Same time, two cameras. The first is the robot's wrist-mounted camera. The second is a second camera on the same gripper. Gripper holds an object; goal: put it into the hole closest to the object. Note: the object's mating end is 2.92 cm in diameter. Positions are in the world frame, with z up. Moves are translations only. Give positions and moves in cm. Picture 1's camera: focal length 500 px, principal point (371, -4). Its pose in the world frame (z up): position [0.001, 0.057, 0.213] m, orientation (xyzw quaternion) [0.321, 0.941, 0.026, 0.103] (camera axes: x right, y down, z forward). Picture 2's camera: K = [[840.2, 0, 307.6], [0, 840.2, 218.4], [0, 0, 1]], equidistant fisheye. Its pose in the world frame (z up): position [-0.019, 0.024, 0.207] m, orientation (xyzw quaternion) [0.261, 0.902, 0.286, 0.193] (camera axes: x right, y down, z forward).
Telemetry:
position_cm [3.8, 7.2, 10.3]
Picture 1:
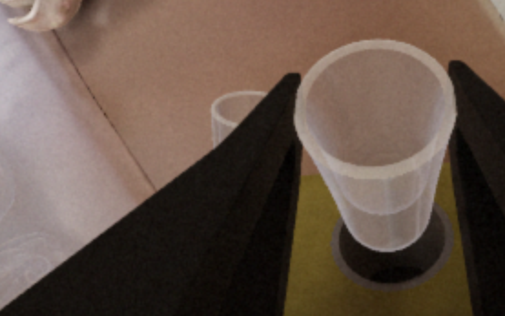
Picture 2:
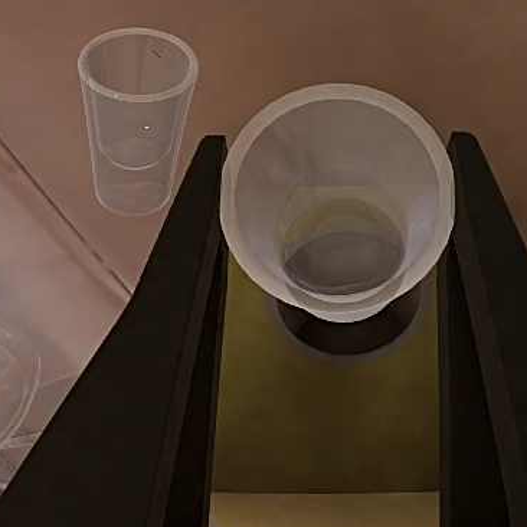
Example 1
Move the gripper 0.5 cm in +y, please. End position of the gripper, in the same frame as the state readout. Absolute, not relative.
[3.8, 7.7, 10.3]
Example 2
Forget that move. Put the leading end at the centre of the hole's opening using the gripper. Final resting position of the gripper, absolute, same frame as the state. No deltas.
[4.3, 8.0, 10.1]
